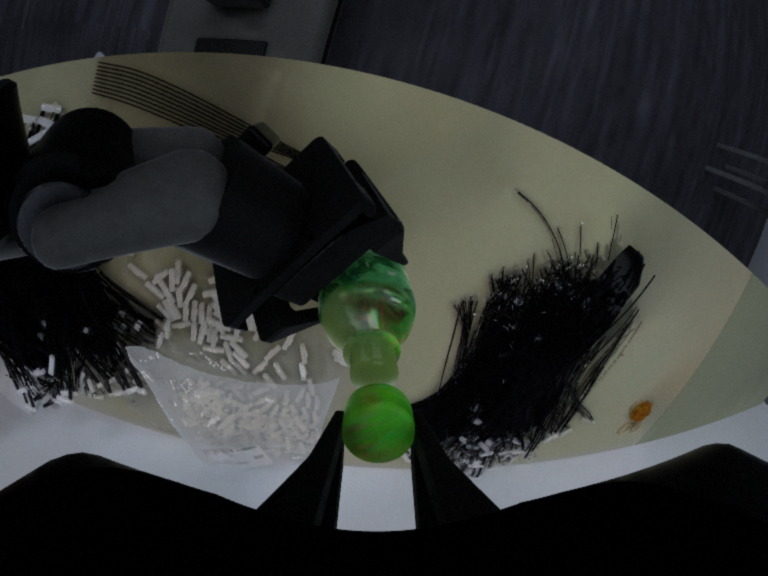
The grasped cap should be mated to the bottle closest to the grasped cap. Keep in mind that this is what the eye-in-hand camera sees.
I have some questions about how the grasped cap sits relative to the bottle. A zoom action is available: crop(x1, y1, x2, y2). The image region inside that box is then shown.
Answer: crop(320, 340, 470, 490)
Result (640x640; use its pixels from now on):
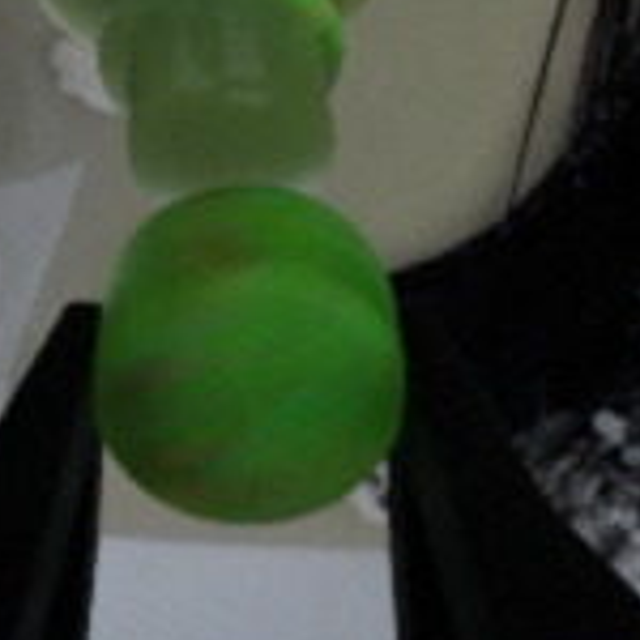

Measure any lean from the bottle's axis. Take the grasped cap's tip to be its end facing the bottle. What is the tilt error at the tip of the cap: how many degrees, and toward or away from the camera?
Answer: 24° away from the camera

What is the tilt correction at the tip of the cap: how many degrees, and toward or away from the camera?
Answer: 24° toward the camera

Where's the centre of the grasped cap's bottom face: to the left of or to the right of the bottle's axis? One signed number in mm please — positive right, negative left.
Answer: -0.2

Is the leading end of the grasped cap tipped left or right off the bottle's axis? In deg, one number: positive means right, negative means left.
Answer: 2

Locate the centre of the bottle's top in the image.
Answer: (232, 152)

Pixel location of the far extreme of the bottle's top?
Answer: (239, 222)

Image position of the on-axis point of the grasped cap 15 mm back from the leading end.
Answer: (248, 382)

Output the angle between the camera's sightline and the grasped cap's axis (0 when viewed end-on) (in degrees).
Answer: 27 degrees

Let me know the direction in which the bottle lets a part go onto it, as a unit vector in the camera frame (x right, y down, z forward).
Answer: [-0.09, -0.49, 0.87]

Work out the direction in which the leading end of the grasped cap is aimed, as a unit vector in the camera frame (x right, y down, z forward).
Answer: [-0.03, -0.10, 0.99]

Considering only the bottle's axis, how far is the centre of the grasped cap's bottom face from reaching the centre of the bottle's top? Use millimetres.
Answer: 23.7 mm

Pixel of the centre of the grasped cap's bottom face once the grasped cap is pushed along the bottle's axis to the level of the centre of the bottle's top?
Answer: (231, 155)

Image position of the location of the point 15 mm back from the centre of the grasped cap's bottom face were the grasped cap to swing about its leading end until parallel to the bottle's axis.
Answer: (259, 428)
